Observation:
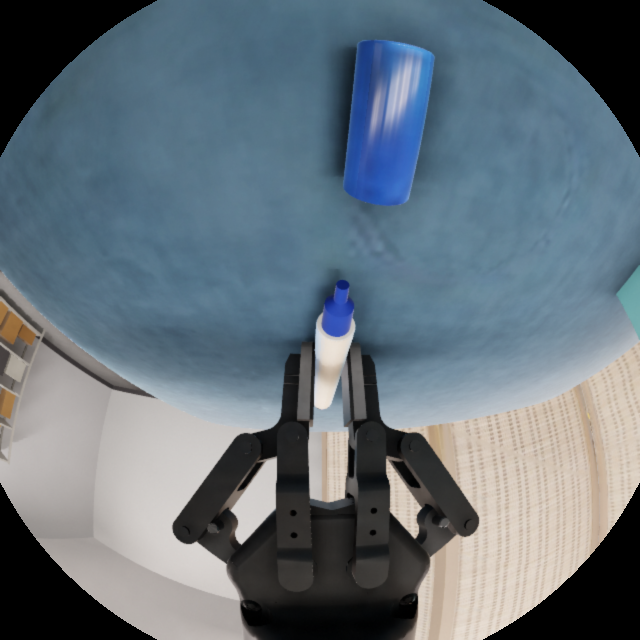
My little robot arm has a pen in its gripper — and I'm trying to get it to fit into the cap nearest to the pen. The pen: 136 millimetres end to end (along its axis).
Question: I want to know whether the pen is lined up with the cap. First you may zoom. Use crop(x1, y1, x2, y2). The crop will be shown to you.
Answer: crop(230, 140, 460, 370)
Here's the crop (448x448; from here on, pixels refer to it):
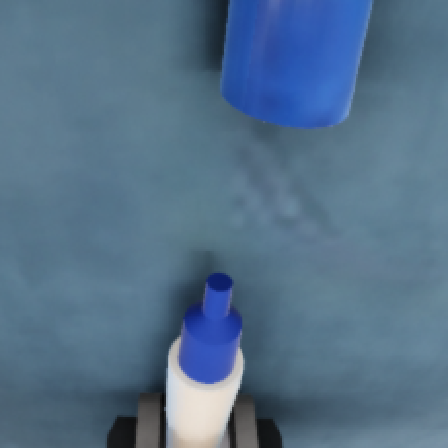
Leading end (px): (219,281)
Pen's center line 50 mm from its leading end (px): (195,421)
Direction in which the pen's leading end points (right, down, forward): [0.04, -0.55, -0.83]
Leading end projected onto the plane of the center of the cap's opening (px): (244,90)

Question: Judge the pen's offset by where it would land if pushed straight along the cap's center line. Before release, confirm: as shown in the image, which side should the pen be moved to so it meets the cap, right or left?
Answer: Right

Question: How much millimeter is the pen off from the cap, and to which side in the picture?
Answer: 4 mm to the left

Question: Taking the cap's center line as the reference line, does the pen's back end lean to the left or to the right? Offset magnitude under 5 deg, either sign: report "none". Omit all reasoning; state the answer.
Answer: none
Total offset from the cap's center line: 4 mm
